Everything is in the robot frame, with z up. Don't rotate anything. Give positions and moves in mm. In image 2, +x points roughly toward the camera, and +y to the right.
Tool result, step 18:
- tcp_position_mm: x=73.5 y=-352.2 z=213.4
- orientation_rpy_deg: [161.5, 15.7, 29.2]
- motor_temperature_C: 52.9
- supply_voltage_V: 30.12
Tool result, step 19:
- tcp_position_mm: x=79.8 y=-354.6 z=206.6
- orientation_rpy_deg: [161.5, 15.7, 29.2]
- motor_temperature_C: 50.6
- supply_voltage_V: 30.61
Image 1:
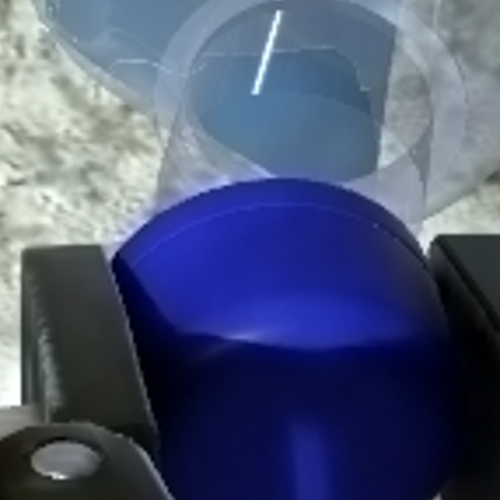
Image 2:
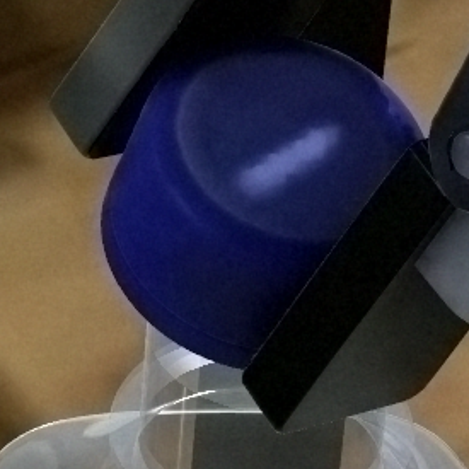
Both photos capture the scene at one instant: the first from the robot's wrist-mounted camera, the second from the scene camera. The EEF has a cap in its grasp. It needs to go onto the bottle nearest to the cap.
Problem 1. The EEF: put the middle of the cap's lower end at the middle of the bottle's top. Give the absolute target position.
x=78.7 y=-351.4 z=194.4
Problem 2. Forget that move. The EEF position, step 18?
x=73.5 y=-352.2 z=213.4
